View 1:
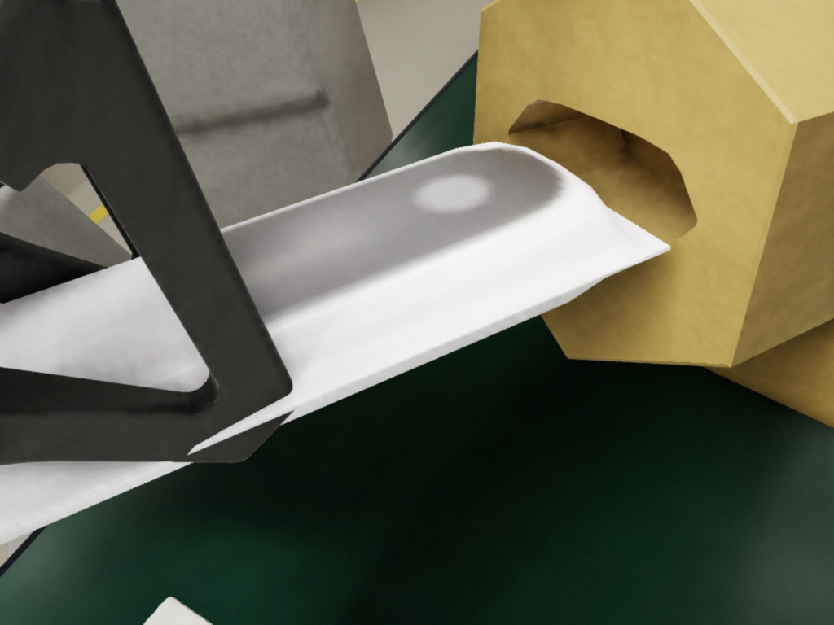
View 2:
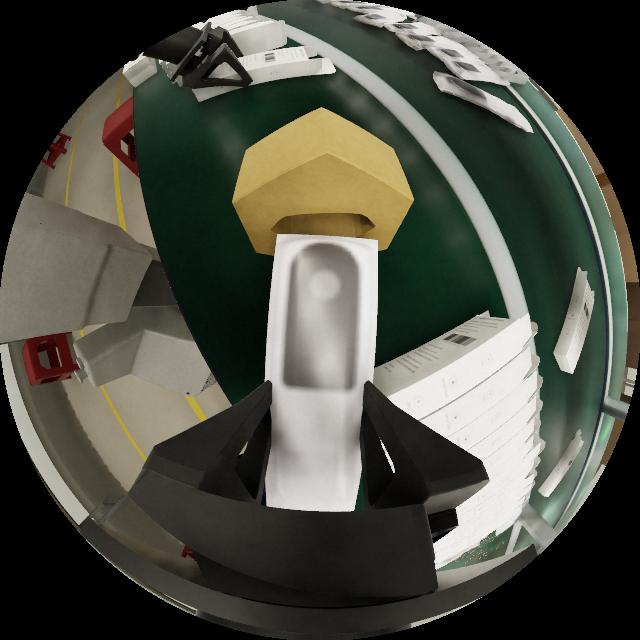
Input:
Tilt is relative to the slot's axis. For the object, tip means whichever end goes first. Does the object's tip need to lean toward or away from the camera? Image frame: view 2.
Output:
It needs to lean away from the camera.
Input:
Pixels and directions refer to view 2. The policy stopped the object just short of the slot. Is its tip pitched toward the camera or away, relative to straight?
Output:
Its tip is pitched toward the camera.
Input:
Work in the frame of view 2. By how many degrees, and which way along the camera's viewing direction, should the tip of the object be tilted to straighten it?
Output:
8° away from the camera
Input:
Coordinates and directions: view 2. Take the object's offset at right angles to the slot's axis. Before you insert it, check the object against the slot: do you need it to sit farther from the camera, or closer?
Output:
Closer
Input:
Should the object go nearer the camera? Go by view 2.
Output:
Yes
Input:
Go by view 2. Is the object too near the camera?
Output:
No
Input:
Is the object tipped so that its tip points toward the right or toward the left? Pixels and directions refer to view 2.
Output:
Its tip points toward the right.
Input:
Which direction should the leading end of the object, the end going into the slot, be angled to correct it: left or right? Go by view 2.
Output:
left
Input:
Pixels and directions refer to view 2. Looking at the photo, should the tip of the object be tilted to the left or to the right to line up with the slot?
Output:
To the left.
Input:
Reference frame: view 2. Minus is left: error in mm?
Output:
1.8 mm
